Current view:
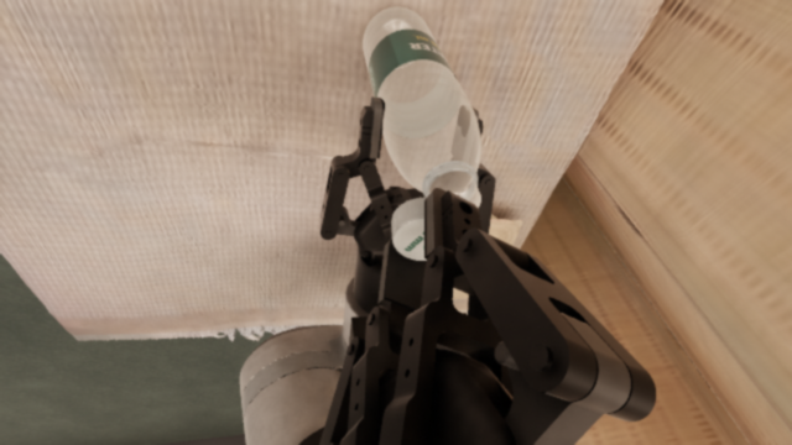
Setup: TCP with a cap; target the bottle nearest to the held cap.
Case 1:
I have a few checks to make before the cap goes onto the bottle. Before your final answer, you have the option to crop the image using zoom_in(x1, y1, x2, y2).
zoom_in(290, 120, 530, 360)
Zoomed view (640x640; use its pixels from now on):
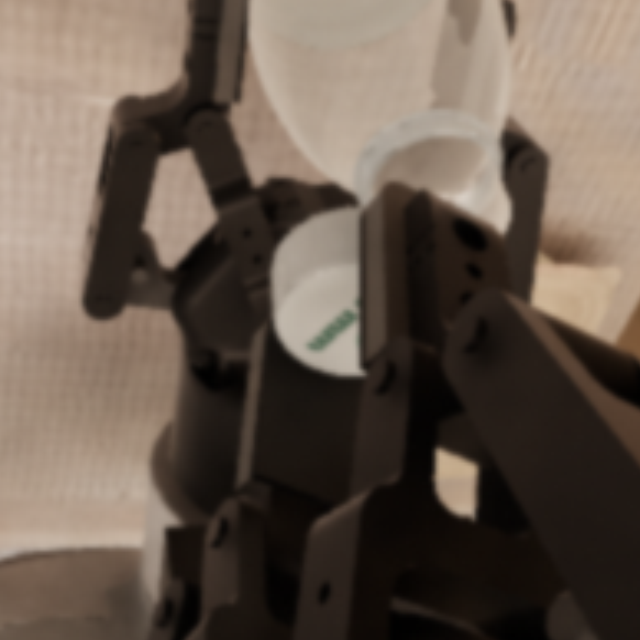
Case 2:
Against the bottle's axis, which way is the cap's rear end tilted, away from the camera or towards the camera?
towards
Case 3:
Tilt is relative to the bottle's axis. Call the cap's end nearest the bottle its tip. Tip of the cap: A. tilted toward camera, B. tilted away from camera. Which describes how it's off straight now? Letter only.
B
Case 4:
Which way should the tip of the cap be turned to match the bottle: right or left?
Left
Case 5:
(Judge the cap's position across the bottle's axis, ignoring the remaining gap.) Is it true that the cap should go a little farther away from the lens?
Yes
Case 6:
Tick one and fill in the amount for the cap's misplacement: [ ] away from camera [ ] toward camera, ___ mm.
Toward camera, 16.2 mm
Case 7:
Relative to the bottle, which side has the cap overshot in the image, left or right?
Left
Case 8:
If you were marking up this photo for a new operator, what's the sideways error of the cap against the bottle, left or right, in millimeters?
Left, 18.7 mm
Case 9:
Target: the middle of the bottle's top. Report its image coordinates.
(448, 224)
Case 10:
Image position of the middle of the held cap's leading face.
(358, 269)
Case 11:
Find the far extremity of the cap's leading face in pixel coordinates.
(377, 324)
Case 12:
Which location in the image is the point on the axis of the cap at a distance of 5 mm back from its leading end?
(359, 289)
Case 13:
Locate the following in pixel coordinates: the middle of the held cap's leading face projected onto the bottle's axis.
(473, 294)
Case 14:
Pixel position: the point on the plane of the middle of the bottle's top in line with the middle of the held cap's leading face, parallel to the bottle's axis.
(339, 198)
